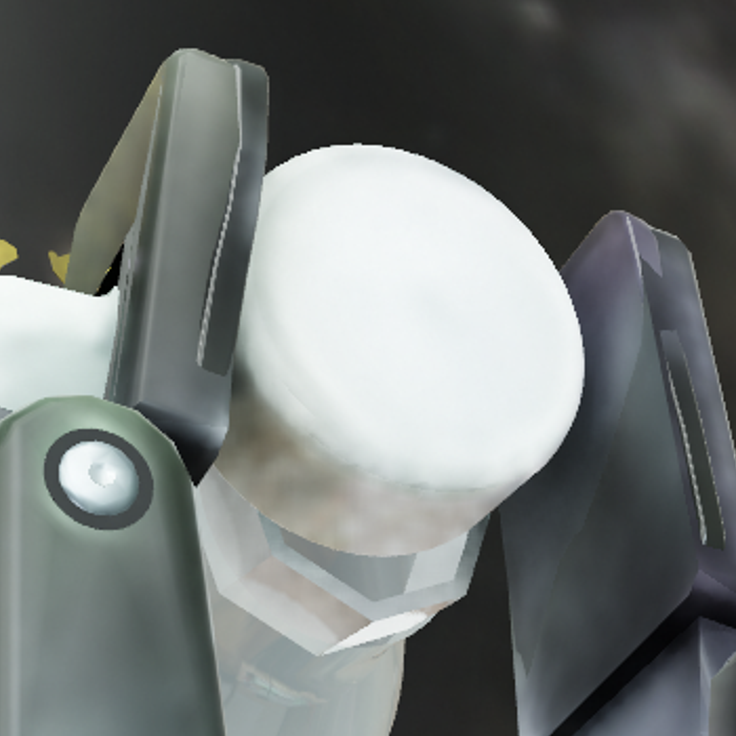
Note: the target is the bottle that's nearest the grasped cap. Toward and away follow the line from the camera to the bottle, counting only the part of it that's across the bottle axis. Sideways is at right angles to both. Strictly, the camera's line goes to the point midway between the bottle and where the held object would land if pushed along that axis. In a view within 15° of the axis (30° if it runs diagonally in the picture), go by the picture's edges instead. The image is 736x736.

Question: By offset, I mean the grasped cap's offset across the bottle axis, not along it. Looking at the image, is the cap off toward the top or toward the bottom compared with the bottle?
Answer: It's off toward the top of the image.

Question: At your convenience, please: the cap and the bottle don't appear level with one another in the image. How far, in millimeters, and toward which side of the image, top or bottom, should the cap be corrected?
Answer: Toward the bottom, 7 mm

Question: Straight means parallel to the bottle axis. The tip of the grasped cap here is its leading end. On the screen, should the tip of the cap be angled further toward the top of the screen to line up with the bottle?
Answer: Yes

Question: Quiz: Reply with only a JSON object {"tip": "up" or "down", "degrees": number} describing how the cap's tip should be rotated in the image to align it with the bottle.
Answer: {"tip": "up", "degrees": 6}

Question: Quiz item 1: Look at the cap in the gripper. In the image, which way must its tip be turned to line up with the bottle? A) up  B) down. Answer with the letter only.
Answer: A

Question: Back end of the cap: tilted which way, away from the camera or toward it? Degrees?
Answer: Toward the camera, 5°

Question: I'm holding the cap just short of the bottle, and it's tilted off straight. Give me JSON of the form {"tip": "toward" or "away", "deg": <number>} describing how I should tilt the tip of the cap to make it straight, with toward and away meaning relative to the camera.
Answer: {"tip": "toward", "deg": 5}
